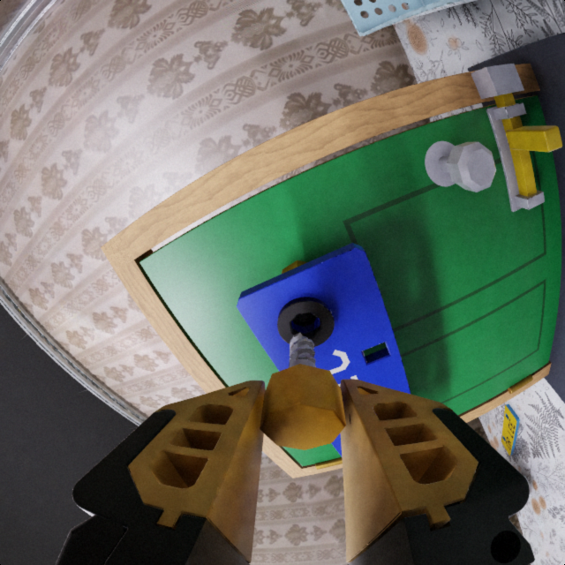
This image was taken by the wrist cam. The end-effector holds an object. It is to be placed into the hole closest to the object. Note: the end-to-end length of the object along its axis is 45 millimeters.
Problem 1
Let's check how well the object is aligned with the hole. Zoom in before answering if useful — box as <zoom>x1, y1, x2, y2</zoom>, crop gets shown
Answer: <zoom>240, 290, 360, 410</zoom>
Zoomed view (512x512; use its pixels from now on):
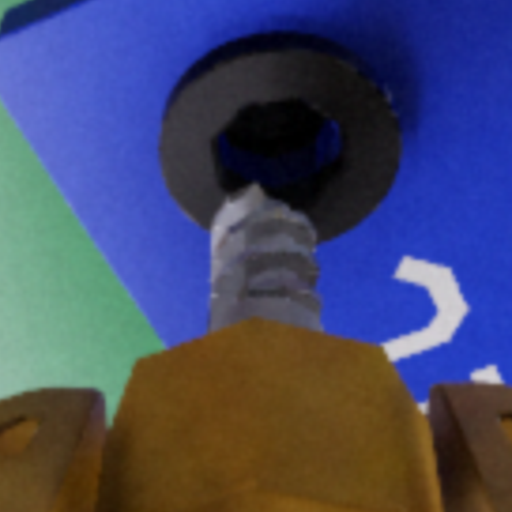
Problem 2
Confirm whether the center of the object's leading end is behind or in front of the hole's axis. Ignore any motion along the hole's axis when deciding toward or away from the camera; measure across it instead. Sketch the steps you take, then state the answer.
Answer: Leading end at [263, 220], hole at [280, 156]
Gap along the axis ≈ 2.6 mm
Pushed straight in, it lands at [263, 204]
Its miss has a component of 47.4 px away from the viewer
Scale that way ≈ 8.21 px/mm
Offset = 47.4 / 8.21 = 5.8 mm
Answer: behind
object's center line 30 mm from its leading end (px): [266, 446]
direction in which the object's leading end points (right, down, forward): [0.05, -0.42, 0.91]
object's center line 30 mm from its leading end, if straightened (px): [270, 445]
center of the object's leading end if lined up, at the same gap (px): [281, 171]
